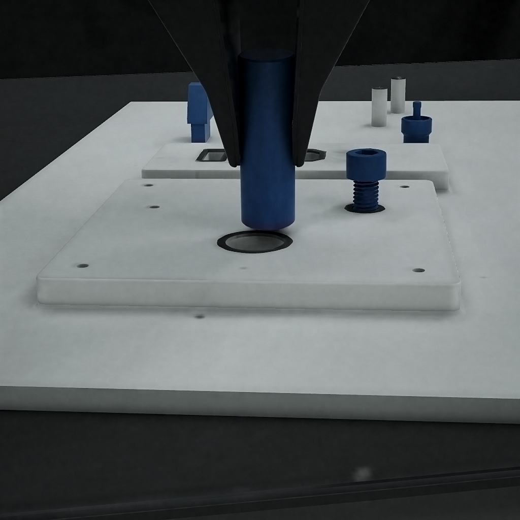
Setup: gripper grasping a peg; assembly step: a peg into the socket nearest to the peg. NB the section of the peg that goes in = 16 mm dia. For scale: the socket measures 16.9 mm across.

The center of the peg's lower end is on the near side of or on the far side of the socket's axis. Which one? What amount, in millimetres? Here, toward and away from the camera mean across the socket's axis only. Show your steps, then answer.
Lower end at [268, 220], socket at [254, 241]
Gap along the axis ≈ 3.7 mm
Pushed straight in, it lands at [268, 232]
Its miss has a component of 8.6 px to the far side
Scale that way ≈ 0.99 px/mm
Offset = 8.6 / 0.99 = 8.7 mm
Final answer: far side, 8.7 mm

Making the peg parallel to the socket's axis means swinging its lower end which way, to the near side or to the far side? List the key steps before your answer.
If it were straight, the peg would be seen about 74° from end-on
It's seen about 68° from end-on
Its top leans 74 - 68 = 6° to the near side, so its lower end points to the far side
Final answer: near side

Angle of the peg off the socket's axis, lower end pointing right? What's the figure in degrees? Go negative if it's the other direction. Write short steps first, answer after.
Lower end at [268, 220]
30 mm back along its center line: [266, 123]
If it were straight, that would be at [266, 120]
The difference has a component of 0.5 px left
At about 3.5 px/mm, that's 0.5 / 3.5 = 0.1 mm
Its top leans asin(0.1 / 30) = 0° that way
Final answer: 0
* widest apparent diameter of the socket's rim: 59 px
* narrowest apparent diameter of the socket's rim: 17 px
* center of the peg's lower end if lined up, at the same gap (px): [254, 229]
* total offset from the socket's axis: 9.6 mm
